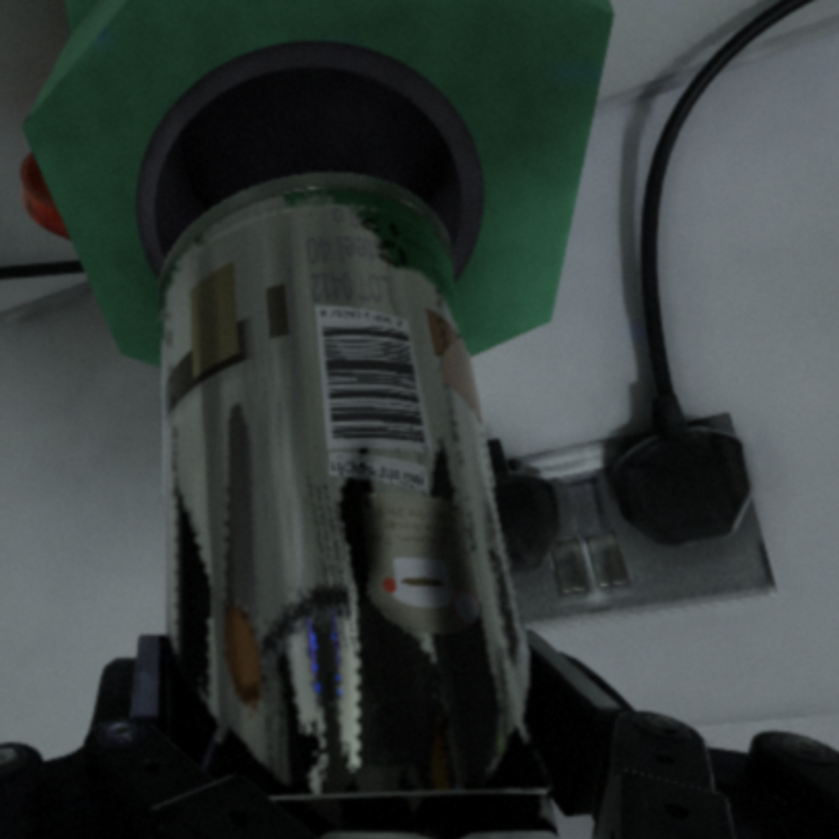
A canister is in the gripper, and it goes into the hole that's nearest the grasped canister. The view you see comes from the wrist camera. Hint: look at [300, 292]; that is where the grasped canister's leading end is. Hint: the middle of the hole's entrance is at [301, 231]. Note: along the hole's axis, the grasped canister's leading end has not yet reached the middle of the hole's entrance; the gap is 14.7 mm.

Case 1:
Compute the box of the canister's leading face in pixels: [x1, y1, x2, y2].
[157, 170, 451, 376]
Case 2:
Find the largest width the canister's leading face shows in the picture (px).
298 px
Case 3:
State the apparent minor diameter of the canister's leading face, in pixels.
199 px
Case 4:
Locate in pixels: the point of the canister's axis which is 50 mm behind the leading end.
[318, 464]
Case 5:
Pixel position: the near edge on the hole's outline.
[323, 67]
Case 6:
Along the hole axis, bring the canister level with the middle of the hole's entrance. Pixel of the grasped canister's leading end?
[305, 256]
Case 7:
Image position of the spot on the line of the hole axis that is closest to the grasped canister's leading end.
[296, 267]
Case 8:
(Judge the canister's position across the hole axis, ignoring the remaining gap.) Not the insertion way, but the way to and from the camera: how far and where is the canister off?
7.5 mm too far from the camera
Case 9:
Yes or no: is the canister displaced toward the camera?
No
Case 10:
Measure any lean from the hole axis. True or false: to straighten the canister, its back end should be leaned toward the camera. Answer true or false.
true
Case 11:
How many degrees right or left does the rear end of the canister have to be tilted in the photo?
11° left.
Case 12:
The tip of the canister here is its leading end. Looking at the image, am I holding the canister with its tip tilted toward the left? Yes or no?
Yes
